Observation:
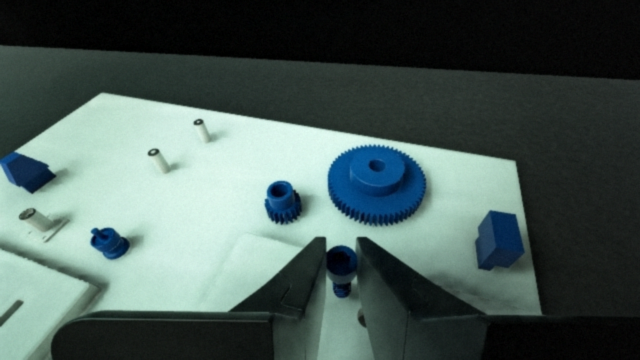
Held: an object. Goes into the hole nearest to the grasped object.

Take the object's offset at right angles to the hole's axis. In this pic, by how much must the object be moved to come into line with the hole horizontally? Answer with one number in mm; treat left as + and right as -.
-13 mm

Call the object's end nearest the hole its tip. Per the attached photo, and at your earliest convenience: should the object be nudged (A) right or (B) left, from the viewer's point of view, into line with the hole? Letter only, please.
A

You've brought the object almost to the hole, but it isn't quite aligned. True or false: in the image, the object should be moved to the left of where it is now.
False

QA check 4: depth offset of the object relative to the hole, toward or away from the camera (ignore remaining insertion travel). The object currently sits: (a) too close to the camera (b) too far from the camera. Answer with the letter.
b

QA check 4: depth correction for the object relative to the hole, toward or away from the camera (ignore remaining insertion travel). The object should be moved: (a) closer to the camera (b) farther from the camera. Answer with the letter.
a

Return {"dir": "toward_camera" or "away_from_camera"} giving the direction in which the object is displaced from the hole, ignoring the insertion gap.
{"dir": "away_from_camera"}

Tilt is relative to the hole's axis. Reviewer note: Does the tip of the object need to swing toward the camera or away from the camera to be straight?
The tip needs to swing 2° away from the camera.
